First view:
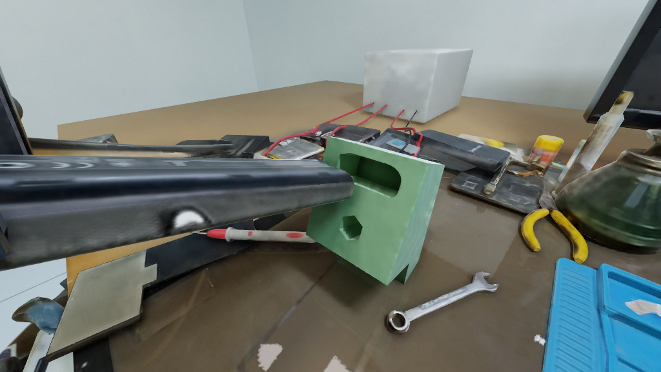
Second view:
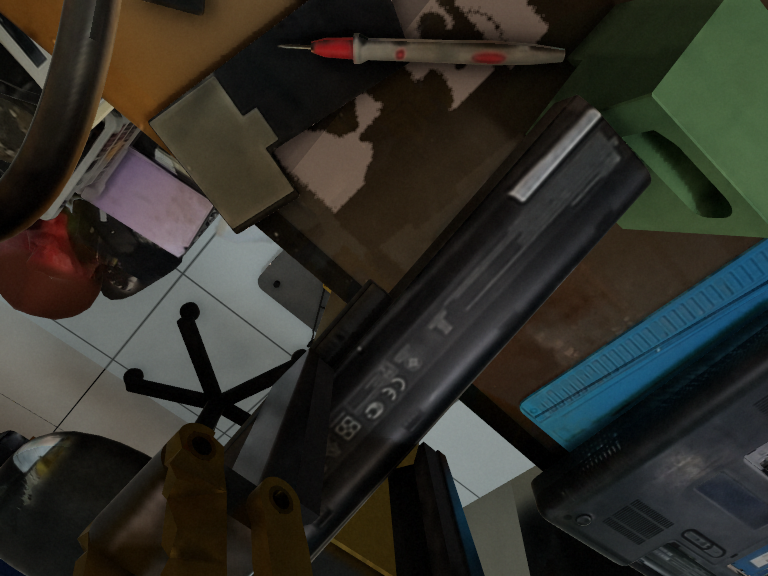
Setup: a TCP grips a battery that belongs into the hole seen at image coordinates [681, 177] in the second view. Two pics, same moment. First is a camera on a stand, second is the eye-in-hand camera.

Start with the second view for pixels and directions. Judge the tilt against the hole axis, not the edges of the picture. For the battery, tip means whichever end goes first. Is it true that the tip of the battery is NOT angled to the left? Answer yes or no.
yes

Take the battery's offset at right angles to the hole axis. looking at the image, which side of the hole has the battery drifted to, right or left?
left

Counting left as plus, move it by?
-27.6 mm
